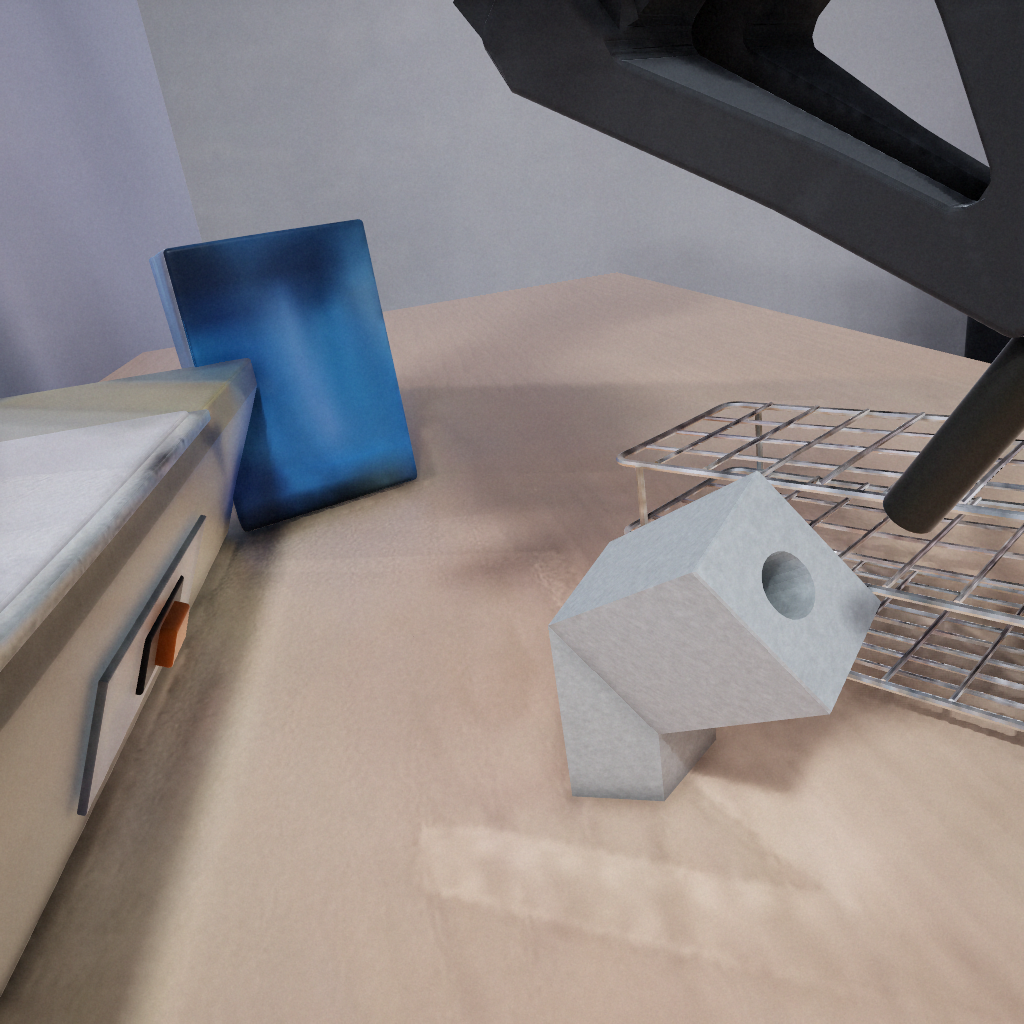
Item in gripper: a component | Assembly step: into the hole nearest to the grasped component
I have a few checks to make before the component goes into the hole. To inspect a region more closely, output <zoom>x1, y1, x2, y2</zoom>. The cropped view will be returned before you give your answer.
<zoom>534, 220, 1024, 710</zoom>
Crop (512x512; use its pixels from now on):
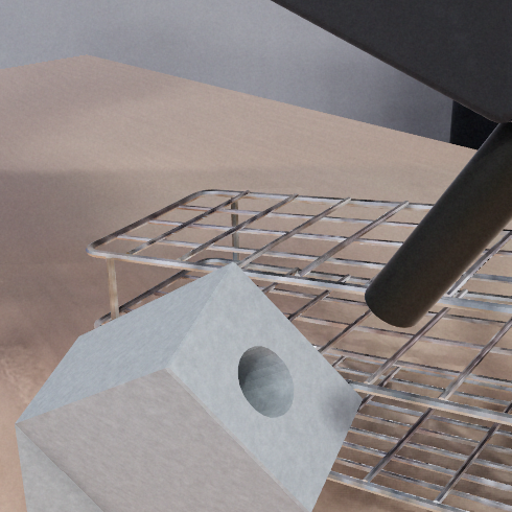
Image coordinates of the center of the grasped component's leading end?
(389, 308)
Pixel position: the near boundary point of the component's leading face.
(370, 315)
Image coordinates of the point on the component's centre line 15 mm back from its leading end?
(457, 226)
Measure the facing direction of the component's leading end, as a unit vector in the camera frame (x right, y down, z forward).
[-0.21, 0.67, 0.71]
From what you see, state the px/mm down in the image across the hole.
6.3
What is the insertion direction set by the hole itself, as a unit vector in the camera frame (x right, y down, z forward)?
[-0.45, 0.30, 0.84]
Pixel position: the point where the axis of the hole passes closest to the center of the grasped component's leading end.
(413, 336)
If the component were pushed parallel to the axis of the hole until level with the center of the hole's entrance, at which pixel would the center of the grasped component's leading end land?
(245, 358)
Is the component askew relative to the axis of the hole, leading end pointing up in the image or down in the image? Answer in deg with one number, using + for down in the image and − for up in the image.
26
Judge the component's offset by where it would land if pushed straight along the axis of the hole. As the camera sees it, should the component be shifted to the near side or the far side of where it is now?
the far side
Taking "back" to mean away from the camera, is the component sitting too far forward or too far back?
too far forward
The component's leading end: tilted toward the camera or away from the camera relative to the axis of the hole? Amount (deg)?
4° away
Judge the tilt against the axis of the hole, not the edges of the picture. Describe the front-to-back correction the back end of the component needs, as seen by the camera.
Leaning away from the camera
